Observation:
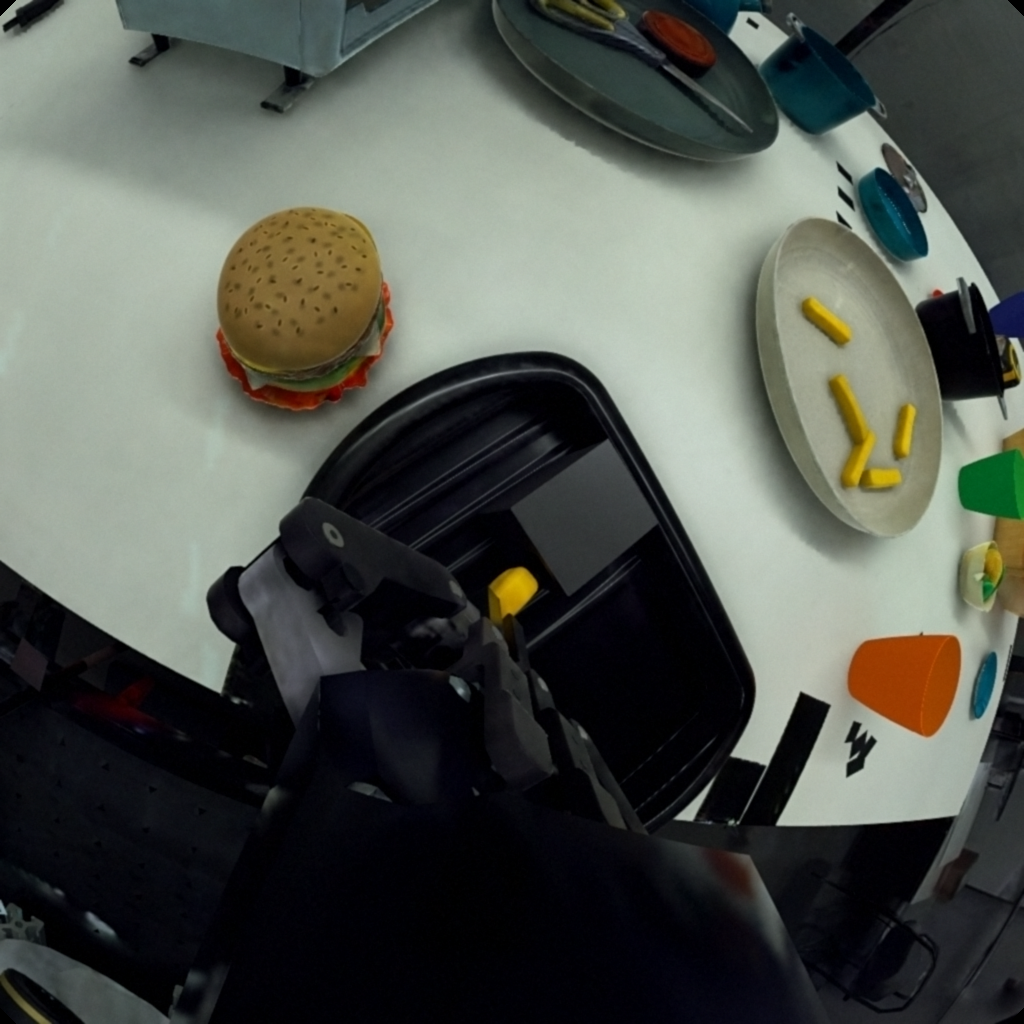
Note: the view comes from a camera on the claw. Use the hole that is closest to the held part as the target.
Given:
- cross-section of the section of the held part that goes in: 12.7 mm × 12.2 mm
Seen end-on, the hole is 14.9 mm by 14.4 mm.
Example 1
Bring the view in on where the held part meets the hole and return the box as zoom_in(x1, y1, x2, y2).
zoom_in(480, 530, 580, 630)
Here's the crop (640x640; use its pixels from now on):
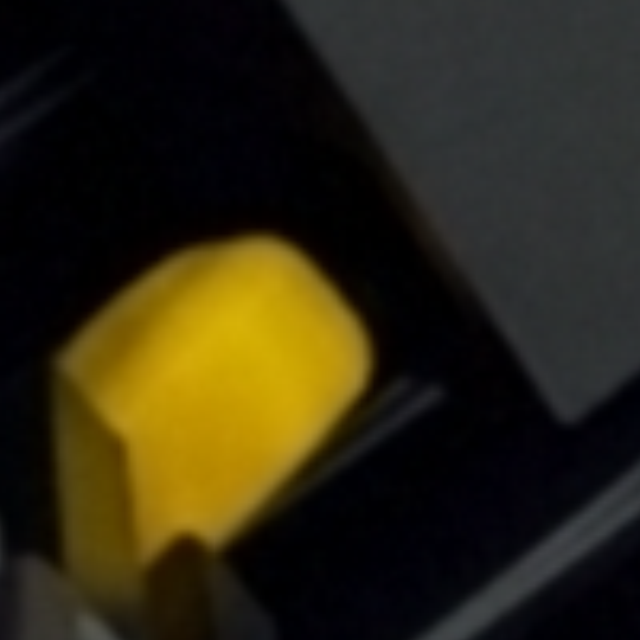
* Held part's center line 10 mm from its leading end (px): (193, 403)
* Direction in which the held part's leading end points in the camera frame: [0.65, -0.61, 0.45]
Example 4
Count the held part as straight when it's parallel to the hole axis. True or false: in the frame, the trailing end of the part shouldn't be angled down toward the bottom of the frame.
True
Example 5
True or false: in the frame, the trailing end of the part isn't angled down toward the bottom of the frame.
False
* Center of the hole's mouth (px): (376, 237)
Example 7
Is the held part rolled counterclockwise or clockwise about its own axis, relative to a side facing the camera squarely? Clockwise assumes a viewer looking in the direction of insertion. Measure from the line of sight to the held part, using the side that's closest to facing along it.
Clockwise
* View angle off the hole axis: 76°
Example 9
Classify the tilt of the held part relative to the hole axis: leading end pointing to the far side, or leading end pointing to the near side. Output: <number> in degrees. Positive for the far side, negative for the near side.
+11
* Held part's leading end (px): (302, 289)
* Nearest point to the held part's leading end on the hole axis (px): (305, 291)
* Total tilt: 14°
